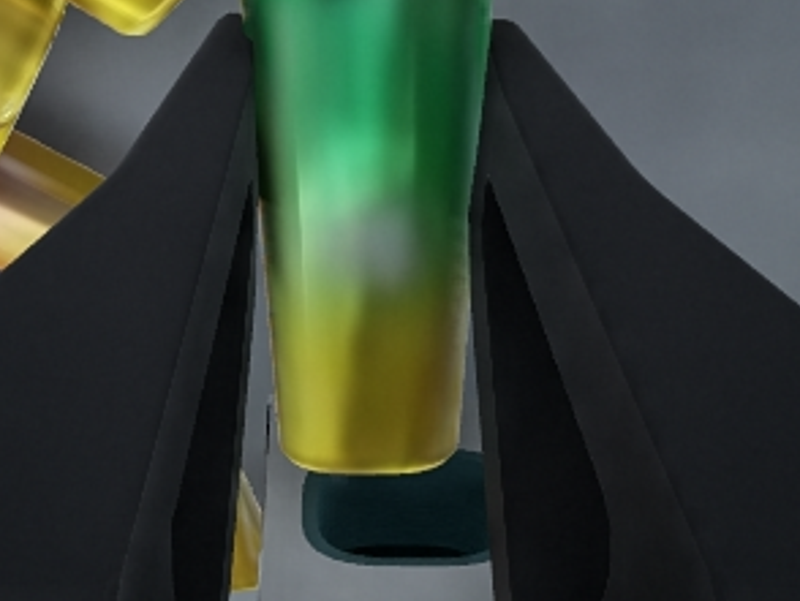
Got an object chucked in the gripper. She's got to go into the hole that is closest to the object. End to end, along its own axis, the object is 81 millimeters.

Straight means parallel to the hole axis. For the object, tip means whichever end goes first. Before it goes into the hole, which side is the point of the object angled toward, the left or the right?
It's angled toward the right.
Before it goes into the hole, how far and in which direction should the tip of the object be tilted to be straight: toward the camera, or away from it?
12.3° away from the camera
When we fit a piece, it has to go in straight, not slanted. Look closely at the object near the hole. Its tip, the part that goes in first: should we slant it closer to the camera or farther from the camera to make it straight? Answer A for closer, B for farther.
B
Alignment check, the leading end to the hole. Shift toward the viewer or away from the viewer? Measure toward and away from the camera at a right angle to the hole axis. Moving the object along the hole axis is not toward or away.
Toward
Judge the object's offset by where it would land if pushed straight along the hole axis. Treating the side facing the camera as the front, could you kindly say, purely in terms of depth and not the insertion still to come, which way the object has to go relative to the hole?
Toward the front
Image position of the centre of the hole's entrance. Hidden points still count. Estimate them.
(412, 506)
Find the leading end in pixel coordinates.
(369, 443)
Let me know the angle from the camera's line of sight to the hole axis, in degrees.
20.1°
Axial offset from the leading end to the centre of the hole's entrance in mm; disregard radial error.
14.7 mm
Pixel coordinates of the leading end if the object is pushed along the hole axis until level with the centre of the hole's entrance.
(367, 487)
